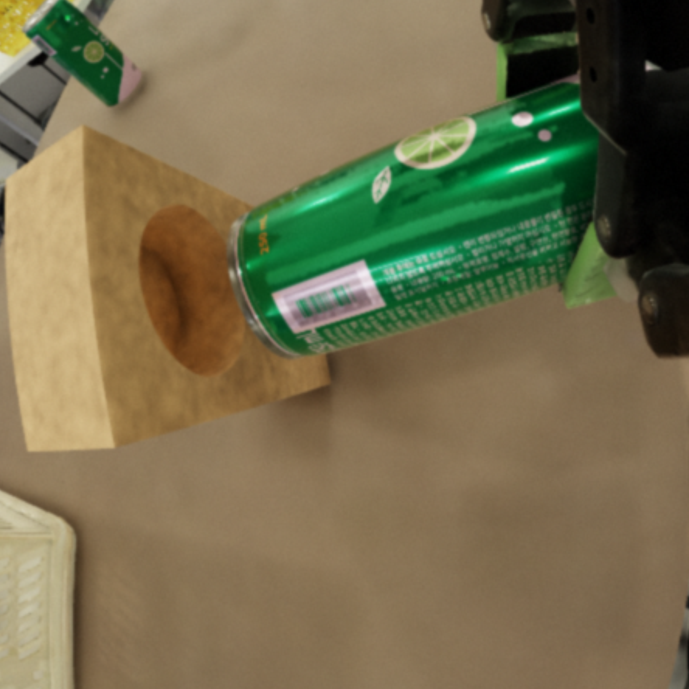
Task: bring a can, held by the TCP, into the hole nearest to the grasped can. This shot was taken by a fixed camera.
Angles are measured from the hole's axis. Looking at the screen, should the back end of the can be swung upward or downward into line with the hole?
downward
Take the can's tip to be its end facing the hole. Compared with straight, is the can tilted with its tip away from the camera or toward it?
It's tilted with its tip away from the camera.
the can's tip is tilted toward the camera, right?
no
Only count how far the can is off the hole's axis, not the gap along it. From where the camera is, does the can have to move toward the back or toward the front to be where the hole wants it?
front
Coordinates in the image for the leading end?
(274, 285)
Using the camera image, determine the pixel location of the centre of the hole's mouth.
(199, 288)
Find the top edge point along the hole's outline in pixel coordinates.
(176, 203)
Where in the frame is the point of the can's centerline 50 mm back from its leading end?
(417, 231)
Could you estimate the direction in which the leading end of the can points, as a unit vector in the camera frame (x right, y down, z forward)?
[-0.85, 0.28, 0.44]
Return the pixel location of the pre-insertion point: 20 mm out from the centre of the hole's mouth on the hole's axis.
(254, 271)
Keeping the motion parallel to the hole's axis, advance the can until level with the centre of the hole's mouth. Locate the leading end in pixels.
(230, 297)
